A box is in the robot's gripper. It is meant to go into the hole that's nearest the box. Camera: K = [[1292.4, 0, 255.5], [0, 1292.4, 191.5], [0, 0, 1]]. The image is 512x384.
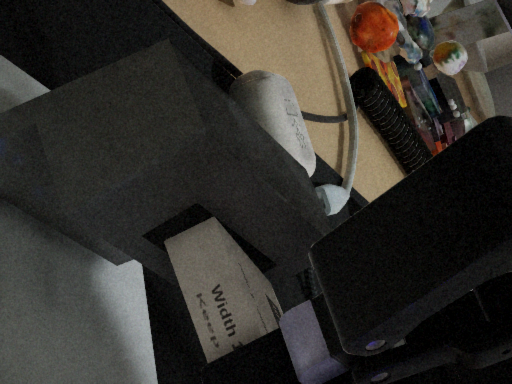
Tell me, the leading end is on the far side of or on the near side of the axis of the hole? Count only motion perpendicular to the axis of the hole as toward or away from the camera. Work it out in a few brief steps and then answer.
Leading end at [219, 262], hole at [213, 251]
Gap along the axis ≈ 2.7 mm
Pushed straight in, it lands at [216, 255]
Its miss has a component of 4.9 px to the far side
Scale that way ≈ 1.75 px/mm
Offset = 4.9 / 1.75 = 2.8 mm
Answer: Far side
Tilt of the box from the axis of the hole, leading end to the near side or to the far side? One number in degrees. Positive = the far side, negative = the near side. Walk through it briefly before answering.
Leading end at [219, 262]
20 mm back along its center line: [241, 320]
If it were straight, that would be at [241, 319]
The difference has a component of 0.2 px to the far side
At about 1.63 px/mm, that's 0.2 / 1.63 = 0.1 mm
Its back end leans asin(0.1 / 20) = 0° that way
Answer: 0
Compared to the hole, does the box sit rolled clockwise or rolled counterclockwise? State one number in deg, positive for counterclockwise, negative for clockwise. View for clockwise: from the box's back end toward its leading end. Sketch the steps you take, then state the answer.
Across its leading end, its midline runs from [195, 274] to [243, 250]
Matched to the hole, that would run from [197, 275] to [242, 249]
So it's rolled about 7° clockwise
Answer: -7
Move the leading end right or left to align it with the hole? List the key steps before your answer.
Leading end at [219, 262], hole at [213, 251]
Gap along the axis ≈ 2.7 mm
Pushed straight in, it lands at [216, 255]
Its miss has a component of 2.1 px right
Scale that way ≈ 3.44 px/mm
Offset = 2.1 / 3.44 = 0.6 mm
Answer: Left
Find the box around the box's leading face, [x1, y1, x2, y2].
[163, 215, 270, 304]
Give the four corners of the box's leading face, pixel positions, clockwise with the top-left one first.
[163, 240], [213, 215], [270, 282], [225, 304]
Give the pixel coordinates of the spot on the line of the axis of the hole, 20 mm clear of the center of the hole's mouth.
[235, 308]
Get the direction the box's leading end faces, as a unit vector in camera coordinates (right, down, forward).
[-0.33, -0.78, 0.53]
